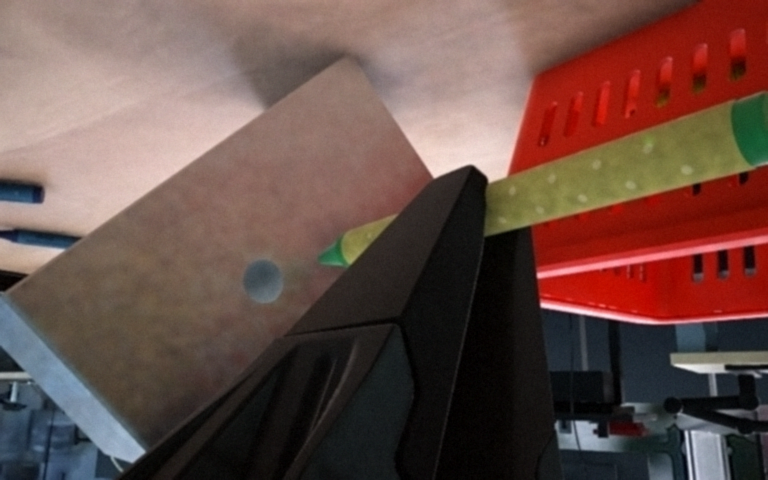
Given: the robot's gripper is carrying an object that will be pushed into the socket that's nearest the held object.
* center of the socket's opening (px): (263, 281)
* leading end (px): (321, 259)
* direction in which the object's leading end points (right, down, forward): [-0.61, 0.18, 0.77]
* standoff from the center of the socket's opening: 0.004 m
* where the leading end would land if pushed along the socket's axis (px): (312, 261)
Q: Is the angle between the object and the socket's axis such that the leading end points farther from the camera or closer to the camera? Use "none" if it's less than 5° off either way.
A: none
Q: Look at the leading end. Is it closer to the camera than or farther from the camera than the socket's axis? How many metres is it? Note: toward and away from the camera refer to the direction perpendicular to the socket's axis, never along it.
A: 0.013 m farther
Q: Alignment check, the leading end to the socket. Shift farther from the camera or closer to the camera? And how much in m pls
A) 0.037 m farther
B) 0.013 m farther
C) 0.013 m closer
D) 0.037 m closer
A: C
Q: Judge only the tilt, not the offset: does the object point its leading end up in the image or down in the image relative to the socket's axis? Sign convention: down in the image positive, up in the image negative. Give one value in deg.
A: 0
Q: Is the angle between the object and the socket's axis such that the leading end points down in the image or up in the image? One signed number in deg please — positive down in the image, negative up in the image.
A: 0
